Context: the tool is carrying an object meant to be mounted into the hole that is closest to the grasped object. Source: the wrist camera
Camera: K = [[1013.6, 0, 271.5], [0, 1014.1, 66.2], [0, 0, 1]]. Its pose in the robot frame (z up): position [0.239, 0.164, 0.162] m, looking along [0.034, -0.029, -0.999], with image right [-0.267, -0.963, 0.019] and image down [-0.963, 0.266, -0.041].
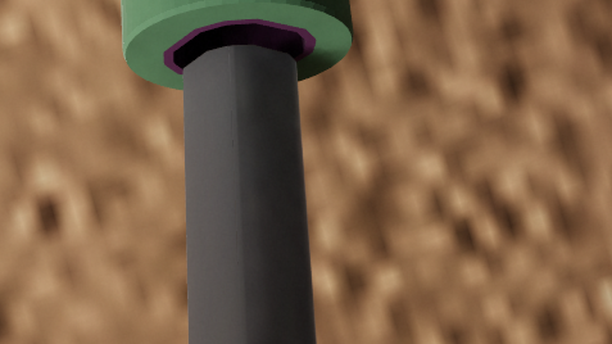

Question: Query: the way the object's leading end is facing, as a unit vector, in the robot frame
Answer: [0.90, -0.20, -0.38]
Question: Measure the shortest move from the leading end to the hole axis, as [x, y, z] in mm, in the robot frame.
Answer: [1.0, -0.4, 3.0]
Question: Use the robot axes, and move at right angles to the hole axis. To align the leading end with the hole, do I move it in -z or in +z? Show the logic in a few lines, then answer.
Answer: Move right ≈ 0.2 mm, along [-0.19, -0.98, -0.01]
Move away from the camera ≈ -3.1 mm, along [-0.33, 0.07, -0.94]
z: 0.2 × -0.01 + -3.1 × -0.94 = 2.9 mm
Answer: +z
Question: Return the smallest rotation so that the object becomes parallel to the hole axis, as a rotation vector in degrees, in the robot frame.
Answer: [0, -3, 2]
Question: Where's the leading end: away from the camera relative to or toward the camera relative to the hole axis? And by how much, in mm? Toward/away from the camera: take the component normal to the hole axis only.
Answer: 3.1 mm away
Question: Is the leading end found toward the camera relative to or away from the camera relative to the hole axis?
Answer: Away
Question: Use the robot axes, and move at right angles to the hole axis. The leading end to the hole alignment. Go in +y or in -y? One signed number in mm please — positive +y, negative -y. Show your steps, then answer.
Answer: Move right ≈ 0.2 mm, along [-0.19, -0.98, -0.01]
Move away from the camera ≈ -3.1 mm, along [-0.33, 0.07, -0.94]
y: 0.2 × -0.98 + -3.1 × 0.07 = -0.4 mm
Answer: -0.4
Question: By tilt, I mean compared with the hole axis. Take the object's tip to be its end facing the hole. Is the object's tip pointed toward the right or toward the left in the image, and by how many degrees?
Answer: Toward the right, 2°
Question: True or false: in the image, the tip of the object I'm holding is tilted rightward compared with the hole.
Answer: True
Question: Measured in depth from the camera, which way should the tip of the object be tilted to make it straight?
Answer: Toward the camera
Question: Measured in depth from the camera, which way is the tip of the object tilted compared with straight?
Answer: Away from the camera
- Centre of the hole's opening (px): (239, 52)
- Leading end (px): (239, 70)
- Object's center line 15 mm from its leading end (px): (245, 203)
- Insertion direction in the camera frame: [-0.09, -0.92, 0.37]
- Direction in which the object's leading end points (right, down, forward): [-0.06, -0.91, 0.42]
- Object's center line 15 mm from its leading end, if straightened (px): (250, 204)
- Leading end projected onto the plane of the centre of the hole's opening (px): (238, 63)
